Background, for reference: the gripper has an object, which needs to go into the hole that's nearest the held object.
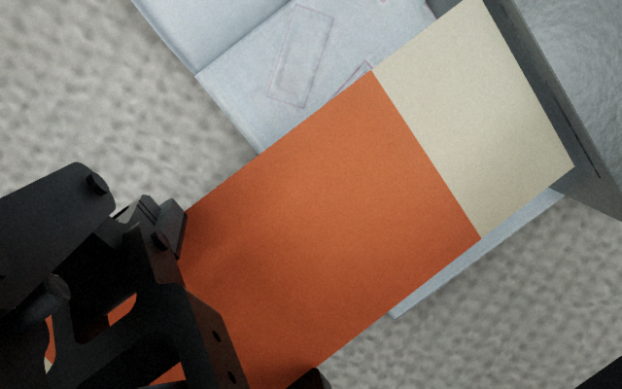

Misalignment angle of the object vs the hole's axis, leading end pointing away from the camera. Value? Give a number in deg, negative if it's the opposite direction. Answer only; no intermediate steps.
+4

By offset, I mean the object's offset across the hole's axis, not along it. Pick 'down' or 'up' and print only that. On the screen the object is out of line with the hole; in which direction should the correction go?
down

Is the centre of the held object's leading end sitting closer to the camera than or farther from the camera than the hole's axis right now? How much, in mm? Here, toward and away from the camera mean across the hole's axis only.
Closer, 3.0 mm
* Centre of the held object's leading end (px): (528, 83)
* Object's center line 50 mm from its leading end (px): (403, 179)
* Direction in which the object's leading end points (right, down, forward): [0.79, -0.61, 0.02]
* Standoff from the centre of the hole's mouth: 4.7 mm
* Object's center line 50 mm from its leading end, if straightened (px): (401, 178)
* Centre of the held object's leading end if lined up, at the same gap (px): (541, 104)
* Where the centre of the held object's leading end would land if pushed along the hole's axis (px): (540, 74)
